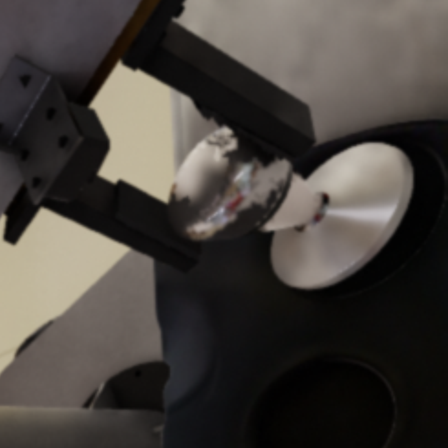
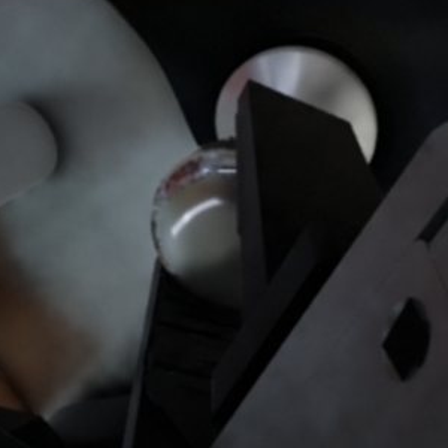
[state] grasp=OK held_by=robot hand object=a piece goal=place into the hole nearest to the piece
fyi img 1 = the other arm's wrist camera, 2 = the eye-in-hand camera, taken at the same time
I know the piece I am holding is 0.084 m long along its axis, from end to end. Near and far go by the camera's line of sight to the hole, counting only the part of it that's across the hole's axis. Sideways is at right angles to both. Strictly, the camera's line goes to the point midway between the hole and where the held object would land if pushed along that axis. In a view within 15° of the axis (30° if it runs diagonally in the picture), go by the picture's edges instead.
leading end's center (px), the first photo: (340, 220)
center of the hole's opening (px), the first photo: (351, 222)
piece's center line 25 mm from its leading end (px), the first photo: (300, 208)
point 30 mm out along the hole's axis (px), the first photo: (316, 213)
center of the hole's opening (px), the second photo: (307, 119)
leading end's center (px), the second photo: (297, 125)
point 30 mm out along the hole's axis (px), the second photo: (270, 144)
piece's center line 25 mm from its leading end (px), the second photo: (282, 150)
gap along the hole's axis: 9.0 mm
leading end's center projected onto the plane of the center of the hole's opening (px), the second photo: (307, 118)
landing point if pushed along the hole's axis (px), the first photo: (350, 223)
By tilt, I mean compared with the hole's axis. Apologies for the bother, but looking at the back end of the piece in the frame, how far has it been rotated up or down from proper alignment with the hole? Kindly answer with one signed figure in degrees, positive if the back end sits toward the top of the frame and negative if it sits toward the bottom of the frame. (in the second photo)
-1.7°
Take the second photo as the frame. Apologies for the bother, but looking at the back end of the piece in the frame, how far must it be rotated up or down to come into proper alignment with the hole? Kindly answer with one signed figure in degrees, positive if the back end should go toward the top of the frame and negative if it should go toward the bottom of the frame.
+1.7°
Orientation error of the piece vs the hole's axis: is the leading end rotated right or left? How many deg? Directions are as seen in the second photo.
13.9 deg left
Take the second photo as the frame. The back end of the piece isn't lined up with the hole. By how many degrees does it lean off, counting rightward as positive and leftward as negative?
+13.9°
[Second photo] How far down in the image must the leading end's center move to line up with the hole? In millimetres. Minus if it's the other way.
0.4
